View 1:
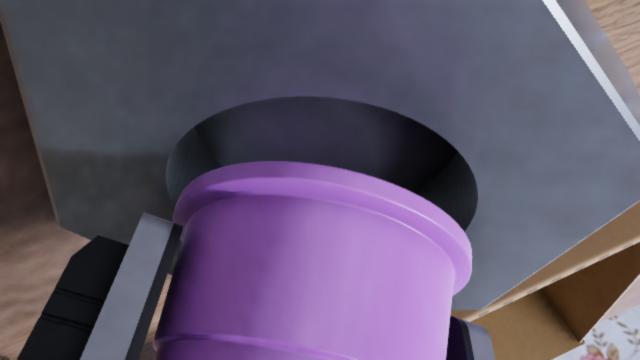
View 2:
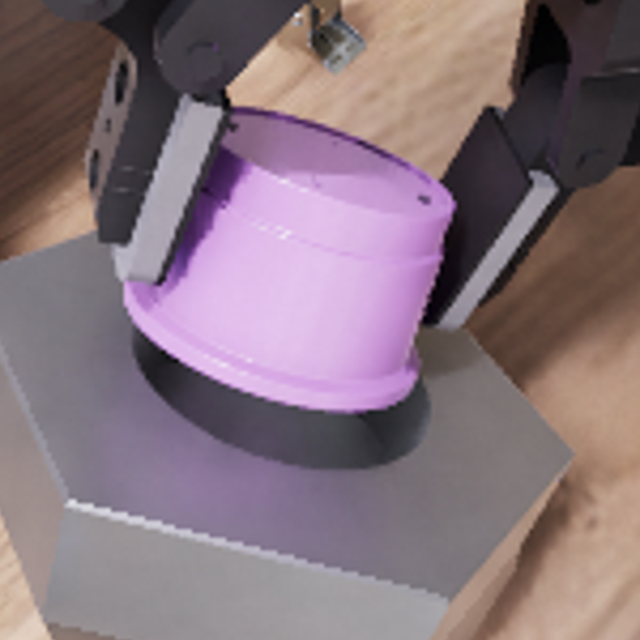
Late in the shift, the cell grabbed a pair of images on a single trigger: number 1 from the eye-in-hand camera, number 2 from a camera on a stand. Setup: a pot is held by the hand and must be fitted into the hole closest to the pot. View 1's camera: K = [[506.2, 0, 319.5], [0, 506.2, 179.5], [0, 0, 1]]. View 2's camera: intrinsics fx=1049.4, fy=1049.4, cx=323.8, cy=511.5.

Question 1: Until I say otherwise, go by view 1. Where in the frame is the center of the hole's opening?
(319, 207)
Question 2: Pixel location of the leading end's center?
(321, 243)
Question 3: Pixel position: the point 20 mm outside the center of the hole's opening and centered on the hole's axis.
(310, 303)
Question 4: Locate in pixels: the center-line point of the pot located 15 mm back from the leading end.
(306, 317)
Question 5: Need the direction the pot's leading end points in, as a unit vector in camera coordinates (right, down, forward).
[0.18, -0.84, 0.52]
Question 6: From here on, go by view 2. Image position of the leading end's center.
(272, 330)
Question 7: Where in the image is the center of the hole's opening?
(286, 366)
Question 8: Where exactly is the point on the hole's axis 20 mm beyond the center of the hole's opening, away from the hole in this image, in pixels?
(317, 278)
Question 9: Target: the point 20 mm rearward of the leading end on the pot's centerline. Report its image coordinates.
(304, 232)
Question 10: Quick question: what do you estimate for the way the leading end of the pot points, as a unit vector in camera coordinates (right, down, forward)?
[-0.32, 0.79, 0.52]
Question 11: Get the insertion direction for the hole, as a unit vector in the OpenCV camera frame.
[-0.31, 0.72, 0.62]
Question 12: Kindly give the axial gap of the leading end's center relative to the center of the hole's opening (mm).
5.0
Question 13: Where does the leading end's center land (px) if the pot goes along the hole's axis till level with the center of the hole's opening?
(265, 351)
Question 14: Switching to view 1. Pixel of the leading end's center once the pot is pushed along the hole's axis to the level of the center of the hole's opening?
(322, 222)
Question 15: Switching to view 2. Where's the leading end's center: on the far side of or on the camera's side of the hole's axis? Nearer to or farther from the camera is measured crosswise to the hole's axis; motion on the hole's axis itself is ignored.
far side
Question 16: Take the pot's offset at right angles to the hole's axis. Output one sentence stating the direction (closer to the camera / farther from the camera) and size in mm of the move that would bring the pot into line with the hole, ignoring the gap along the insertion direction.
Move it 2.8 mm closer to the camera.
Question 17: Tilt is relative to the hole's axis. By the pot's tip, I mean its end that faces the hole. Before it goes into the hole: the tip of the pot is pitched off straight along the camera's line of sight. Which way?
Toward the lens
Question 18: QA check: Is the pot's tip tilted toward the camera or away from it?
The tip is tilted 7° toward the camera.
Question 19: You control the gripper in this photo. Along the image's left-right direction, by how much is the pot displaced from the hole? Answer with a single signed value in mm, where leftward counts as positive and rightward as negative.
+4.7 mm
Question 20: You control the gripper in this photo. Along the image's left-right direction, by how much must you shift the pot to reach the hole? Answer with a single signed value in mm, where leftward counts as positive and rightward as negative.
-4.7 mm
